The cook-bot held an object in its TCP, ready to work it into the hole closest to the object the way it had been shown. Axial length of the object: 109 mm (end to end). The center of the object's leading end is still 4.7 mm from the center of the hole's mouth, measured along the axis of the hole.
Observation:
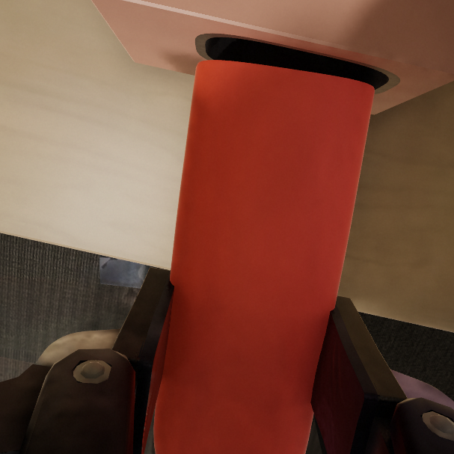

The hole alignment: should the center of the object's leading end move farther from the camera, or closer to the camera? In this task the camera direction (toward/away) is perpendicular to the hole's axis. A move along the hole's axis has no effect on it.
Farther

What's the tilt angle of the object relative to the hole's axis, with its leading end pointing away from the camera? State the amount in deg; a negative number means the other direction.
-1

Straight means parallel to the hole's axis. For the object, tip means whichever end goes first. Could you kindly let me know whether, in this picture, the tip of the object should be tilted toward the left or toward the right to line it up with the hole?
The tip should be tilted toward the right.

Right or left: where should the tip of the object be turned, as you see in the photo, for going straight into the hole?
right

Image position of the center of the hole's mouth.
(293, 67)

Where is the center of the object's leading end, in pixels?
(283, 81)

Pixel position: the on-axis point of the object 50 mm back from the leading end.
(251, 289)

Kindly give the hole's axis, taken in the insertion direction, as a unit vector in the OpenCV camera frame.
[0.21, -0.97, -0.09]

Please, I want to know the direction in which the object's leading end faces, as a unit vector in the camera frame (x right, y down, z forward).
[0.14, -0.99, -0.09]

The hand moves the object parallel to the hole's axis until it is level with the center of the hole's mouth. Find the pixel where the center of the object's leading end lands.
(287, 60)

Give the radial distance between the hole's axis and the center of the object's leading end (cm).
0.42 cm
